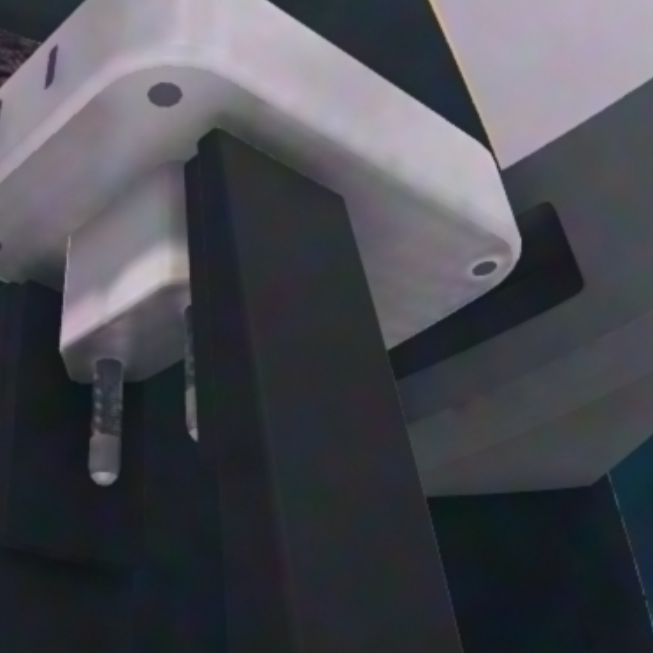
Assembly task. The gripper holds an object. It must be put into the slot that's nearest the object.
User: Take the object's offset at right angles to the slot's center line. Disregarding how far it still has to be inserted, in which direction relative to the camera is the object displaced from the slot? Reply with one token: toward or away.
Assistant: toward
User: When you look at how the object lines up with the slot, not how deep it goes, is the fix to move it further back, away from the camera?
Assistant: Yes
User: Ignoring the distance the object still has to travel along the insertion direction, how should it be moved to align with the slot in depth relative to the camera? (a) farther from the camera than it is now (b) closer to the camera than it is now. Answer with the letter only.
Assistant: a
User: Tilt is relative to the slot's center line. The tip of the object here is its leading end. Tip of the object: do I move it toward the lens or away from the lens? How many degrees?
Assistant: Away from the lens, 11°
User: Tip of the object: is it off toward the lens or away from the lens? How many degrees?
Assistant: Toward the lens, 11°
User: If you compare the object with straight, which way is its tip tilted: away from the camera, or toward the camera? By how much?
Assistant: Toward the camera, 11 degrees
